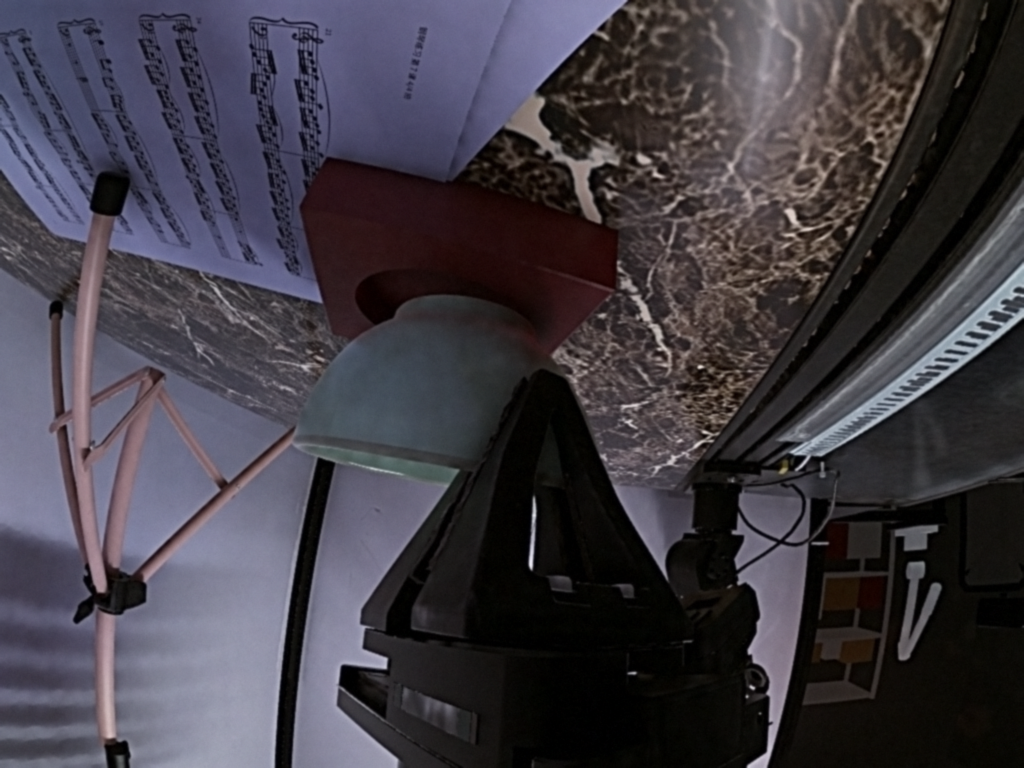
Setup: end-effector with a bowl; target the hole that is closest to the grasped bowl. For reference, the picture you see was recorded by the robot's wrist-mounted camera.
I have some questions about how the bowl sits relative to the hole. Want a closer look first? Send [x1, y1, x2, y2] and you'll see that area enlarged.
[300, 110, 680, 490]
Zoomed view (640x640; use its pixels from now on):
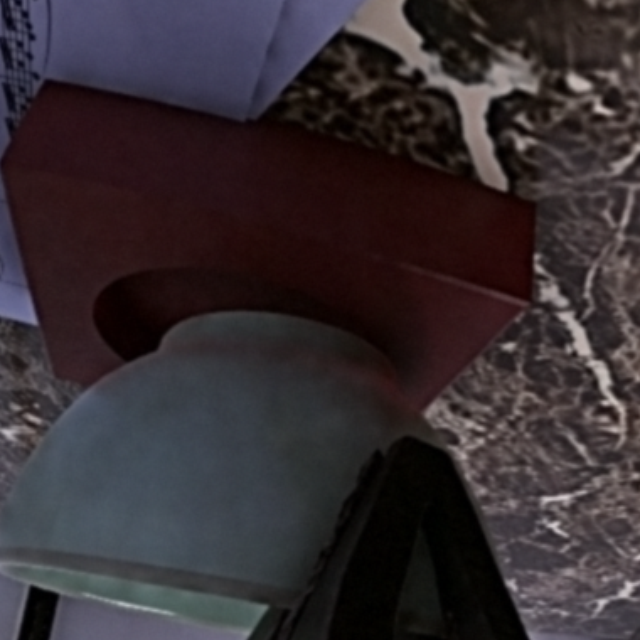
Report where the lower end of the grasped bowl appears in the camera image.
[278, 364]
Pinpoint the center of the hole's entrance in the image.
[237, 351]
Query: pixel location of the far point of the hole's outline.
[227, 406]
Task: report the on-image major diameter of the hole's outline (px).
301 px
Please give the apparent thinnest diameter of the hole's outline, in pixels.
131 px
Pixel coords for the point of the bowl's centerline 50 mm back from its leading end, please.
[246, 568]
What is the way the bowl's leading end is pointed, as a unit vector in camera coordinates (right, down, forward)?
[0.12, -0.95, 0.28]
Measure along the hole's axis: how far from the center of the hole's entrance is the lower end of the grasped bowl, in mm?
3.2 mm
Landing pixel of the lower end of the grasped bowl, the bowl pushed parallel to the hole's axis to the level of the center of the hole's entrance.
[280, 353]
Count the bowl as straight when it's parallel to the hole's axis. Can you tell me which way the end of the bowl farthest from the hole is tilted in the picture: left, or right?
Right
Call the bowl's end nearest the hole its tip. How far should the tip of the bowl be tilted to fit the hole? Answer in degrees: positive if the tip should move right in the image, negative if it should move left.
+3°
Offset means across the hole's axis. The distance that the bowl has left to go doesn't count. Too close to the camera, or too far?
Too close.
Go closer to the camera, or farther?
Farther.
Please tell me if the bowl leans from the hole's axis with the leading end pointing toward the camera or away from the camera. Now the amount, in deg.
Toward, 3°
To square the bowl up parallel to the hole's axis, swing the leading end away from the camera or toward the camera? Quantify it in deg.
Away, 3°
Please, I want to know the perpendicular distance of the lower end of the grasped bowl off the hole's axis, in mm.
11.7 mm
